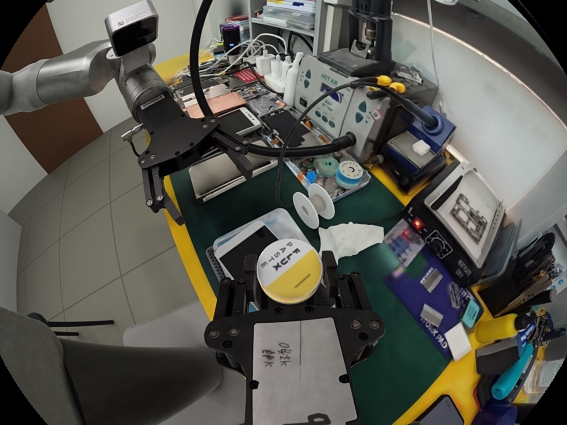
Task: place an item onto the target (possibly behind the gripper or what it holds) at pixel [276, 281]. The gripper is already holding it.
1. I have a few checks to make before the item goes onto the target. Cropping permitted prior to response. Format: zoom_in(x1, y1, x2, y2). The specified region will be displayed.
zoom_in(200, 185, 440, 425)
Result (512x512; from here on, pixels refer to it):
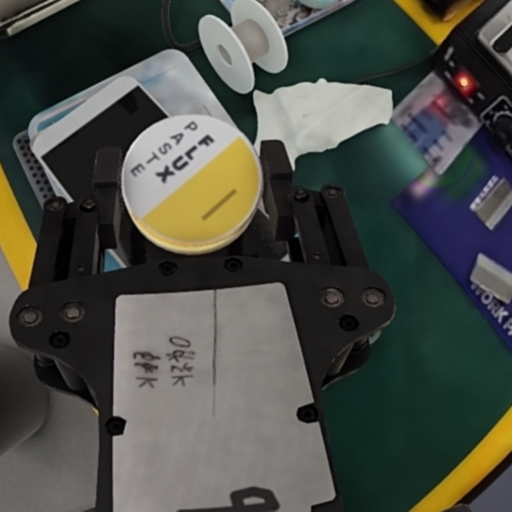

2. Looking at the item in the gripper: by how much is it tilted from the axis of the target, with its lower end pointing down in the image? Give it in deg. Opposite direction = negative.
2.2

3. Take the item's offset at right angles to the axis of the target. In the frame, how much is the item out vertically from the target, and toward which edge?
6 mm, toward the bottom edge

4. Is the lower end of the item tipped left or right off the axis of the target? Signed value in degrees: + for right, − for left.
0.8

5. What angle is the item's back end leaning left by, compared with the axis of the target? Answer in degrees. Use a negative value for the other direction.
0.8
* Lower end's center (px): (191, 190)
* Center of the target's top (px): (163, 204)
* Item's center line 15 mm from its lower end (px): (192, 177)
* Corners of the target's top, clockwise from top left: (25, 143), (129, 68), (317, 260), (207, 363)
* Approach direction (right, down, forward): [0.00, 0.53, 0.85]
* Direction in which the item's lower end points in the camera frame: [0.01, 0.56, 0.83]
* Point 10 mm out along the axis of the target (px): (163, 199)

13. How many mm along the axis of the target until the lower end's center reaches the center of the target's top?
Unclear when looking along the axis: probably 36 to 59 mm. A side view would settle it.
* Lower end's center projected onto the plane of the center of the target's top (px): (188, 217)
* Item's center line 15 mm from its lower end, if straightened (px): (193, 179)
